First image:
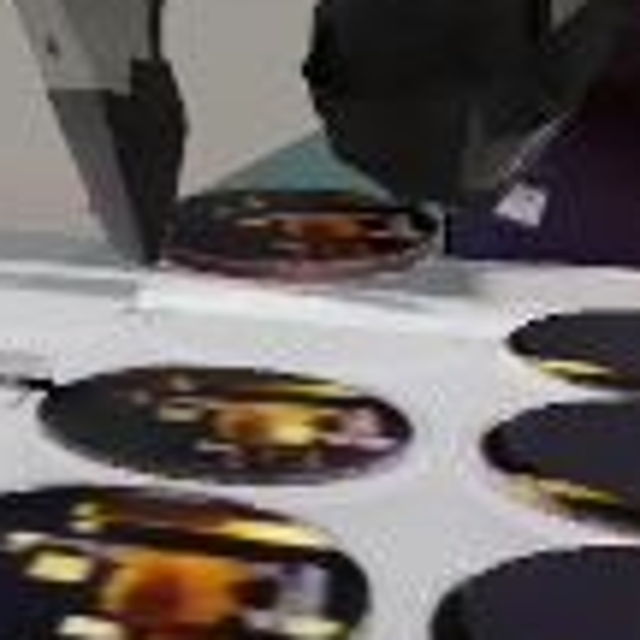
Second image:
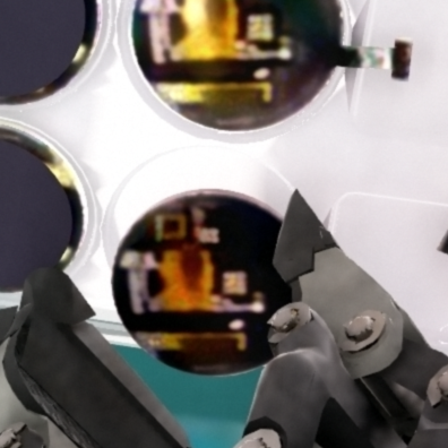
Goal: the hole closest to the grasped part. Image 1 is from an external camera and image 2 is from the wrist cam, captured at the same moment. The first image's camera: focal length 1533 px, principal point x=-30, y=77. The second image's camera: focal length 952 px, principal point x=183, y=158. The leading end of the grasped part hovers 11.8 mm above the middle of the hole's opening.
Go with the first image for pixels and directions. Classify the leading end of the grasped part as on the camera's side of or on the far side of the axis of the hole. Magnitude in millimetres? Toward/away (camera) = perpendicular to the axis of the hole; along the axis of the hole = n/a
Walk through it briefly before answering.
The first image: leading end at x=288, y=241, hole at x=299, y=321
The second image: leading end at x=212, y=282, hole at x=206, y=242
Let g be the gap along the axis, d the offset away from the first image's camera, and s the offset to the right in the first image
s ≈ -2.0 mm
In the first image it looks 12.3 mm out along the axis: 0.97 g + 0.24 d = 12.3
In the second image it looks 8.6 mm out along the axis: 0.49 g + 0.85 d + 0.18 s = 8.6
Solving: g = 11.7 mm, d = 3.8 mm
So: far side, 3.8 mm

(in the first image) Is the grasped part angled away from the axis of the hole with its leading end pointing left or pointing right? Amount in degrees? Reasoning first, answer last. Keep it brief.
Leading end at x=288, y=241
10 mm back along its center line: x=287, y=178
If it were straight, that would be at x=289, y=177
The difference has a component of 1.5 px left
At about 6.6 px/mm, that's 1.5 / 6.6 = 0.2 mm
Its tail end leans asin(0.2 / 10) = 1° that way, so its leading end points right
So: right, 1°

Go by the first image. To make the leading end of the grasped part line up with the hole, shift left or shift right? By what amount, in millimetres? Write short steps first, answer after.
Leading end at x=288, y=241, hole at x=299, y=321
Gap along the axis ≈ 11.8 mm
Pushed straight in, it lands at x=286, y=315
Its miss has a component of 13.3 px left
Scale that way ≈ 6.6 px/mm
Offset = 13.3 / 6.6 = 2.0 mm
So: right, 2.0 mm

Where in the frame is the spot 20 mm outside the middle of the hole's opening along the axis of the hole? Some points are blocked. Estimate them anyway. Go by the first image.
x=302, y=192

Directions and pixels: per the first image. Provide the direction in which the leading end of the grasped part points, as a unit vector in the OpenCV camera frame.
[0.04, 0.99, 0.17]

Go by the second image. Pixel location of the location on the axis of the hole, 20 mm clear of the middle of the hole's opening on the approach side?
x=199, y=286

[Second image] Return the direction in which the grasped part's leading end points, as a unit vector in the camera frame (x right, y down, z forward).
[0.09, -0.32, 0.94]

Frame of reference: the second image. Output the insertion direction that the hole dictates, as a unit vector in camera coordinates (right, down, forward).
[0.11, -0.40, 0.91]

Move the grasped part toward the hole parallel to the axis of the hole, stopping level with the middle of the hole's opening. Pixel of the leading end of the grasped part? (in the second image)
x=216, y=256

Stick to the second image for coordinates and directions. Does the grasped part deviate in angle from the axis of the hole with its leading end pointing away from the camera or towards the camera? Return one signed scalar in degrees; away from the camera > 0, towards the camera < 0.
5

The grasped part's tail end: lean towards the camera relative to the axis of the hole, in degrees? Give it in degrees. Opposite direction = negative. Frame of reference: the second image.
5
